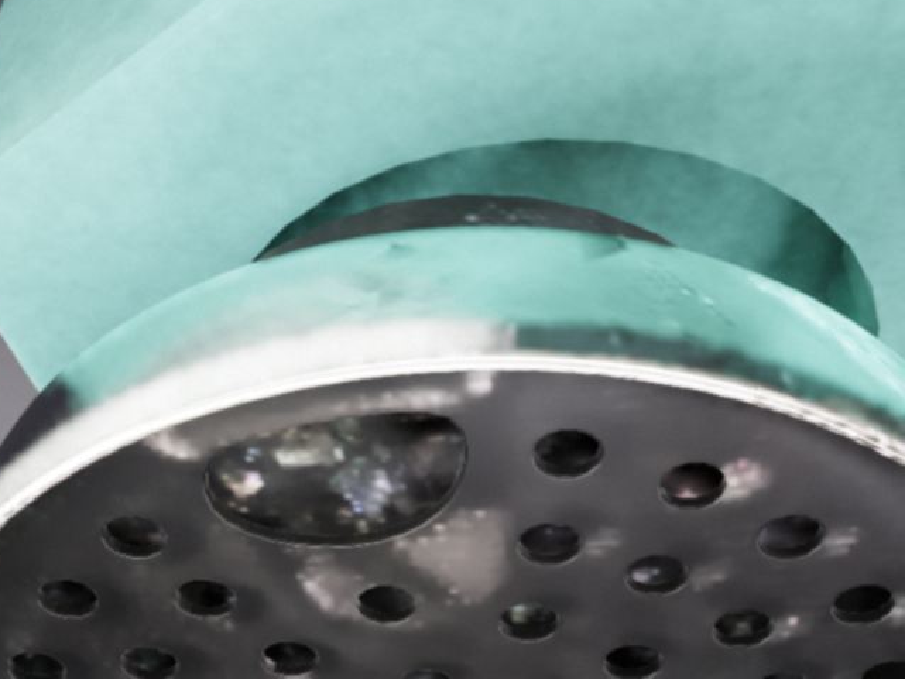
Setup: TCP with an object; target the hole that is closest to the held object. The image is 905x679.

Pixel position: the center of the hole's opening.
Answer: (541, 372)
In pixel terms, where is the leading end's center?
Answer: (470, 443)
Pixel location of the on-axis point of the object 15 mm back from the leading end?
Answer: (473, 560)
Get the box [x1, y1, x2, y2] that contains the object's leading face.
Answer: [167, 191, 786, 630]
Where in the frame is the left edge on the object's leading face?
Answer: (169, 452)
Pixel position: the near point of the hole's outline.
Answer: (541, 136)
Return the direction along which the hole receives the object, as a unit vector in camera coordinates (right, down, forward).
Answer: [0.05, -0.75, 0.66]
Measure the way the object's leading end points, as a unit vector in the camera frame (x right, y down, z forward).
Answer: [0.05, -0.61, 0.79]
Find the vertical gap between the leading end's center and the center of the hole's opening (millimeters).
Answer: 8 mm
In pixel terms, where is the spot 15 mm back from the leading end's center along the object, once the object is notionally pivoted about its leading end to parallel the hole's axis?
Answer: (472, 578)
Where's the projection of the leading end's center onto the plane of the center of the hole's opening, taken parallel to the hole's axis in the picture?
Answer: (469, 377)
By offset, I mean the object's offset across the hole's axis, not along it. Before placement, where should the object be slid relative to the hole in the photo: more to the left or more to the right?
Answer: It should be slid more to the right.
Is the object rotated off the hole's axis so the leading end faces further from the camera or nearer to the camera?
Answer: further
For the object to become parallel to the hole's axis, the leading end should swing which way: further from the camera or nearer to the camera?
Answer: nearer
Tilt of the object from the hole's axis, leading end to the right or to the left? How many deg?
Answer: left, 1°
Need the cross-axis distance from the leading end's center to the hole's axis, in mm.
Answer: 8 mm
